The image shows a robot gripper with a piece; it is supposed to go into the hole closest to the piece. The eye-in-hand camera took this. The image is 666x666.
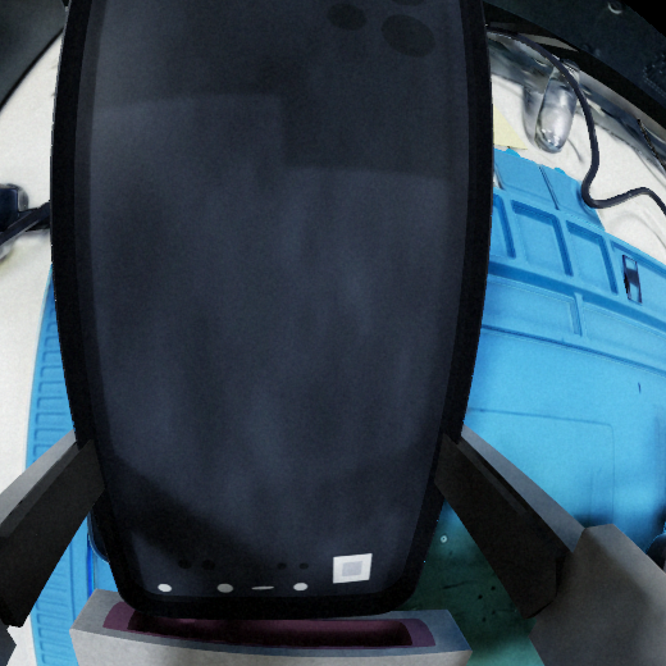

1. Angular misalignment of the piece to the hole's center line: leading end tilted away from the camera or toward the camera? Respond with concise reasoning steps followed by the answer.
If it were straight, the piece would be seen about 51° from end-on
It's seen about 39° from end-on
Its tail end leans 51 - 39 = 12° toward the camera, so its leading end points away from the camera
Answer: away
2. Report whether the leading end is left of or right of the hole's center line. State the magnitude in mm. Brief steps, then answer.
Leading end at [267, 610], hole at [272, 631]
Gap along the axis ≈ 7.3 mm
Pushed straight in, it lands at [265, 631]
Its miss has a component of 6.8 px left
Scale that way ≈ 3.67 px/mm
Offset = 6.8 / 3.67 = 1.9 mm
Answer: left, 1.9 mm
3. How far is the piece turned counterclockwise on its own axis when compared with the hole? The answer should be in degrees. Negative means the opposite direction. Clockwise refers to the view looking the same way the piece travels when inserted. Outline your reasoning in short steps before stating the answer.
Across its leading end, its midline runs from [144, 607] to [388, 605]
Matched to the hole, that would run from [145, 603] to [389, 608]
So it's rolled about 2° counterclockwise
Answer: 2
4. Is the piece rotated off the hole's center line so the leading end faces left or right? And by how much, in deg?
right, 3°
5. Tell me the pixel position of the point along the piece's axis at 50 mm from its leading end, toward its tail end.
[269, 437]
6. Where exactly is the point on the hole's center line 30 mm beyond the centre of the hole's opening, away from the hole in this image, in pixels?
[282, 537]
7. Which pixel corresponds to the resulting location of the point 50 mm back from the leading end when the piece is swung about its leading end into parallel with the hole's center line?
[284, 422]
